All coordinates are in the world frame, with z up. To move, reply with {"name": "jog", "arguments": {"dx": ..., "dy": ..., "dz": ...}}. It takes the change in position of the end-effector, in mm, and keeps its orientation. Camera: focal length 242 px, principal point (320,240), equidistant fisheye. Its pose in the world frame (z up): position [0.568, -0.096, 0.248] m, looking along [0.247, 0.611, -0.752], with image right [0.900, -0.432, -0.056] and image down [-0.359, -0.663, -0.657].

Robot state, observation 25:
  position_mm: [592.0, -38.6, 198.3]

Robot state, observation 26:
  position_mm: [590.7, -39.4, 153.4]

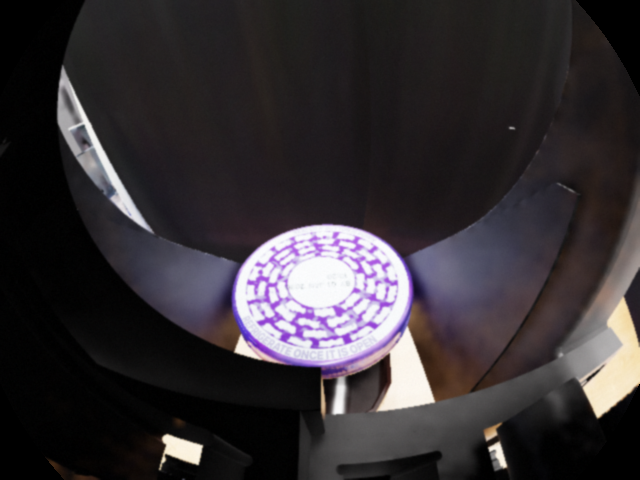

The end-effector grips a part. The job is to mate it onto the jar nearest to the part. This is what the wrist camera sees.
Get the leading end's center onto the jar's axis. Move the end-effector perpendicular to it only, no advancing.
{"name": "jog", "arguments": {"dx": -7.8, "dy": -20.6, "dz": 0.0}}

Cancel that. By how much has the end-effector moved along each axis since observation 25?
[-1.3, -0.8, -44.9]

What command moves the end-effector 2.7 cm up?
{"name": "jog", "arguments": {"dx": 0.0, "dy": 0.0, "dz": 27.0}}
